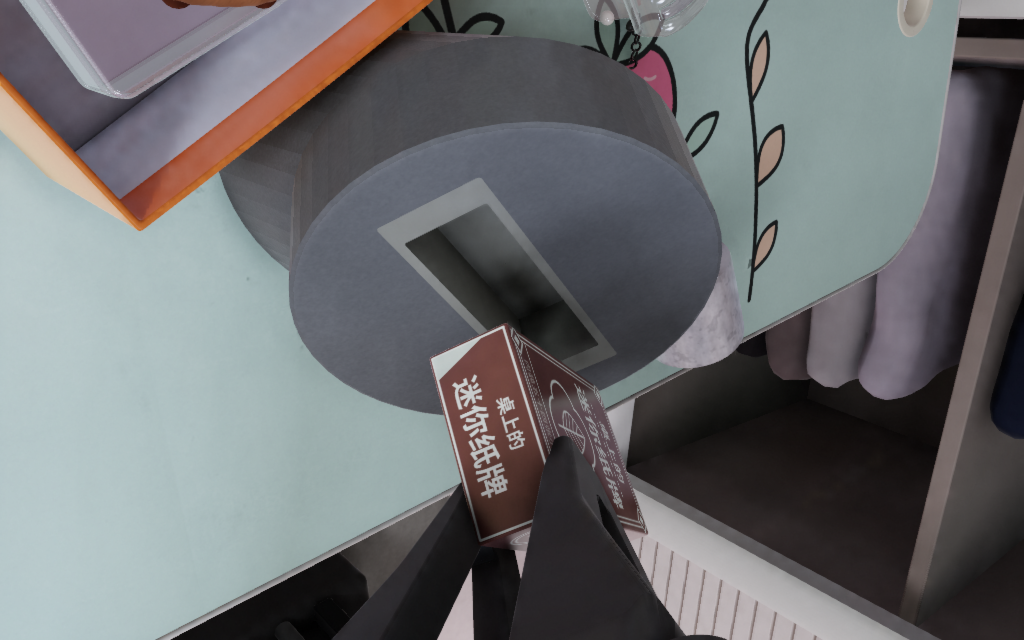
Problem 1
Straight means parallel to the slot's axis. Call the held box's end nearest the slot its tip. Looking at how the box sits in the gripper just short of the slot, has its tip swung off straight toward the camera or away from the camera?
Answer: Its tip has swung 14° toward the camera.

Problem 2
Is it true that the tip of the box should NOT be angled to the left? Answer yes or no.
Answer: yes

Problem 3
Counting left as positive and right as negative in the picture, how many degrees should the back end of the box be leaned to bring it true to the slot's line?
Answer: 7°

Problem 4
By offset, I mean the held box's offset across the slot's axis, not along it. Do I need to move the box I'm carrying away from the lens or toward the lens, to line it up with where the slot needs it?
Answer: I need to move it toward the lens.

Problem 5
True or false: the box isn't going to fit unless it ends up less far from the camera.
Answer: True
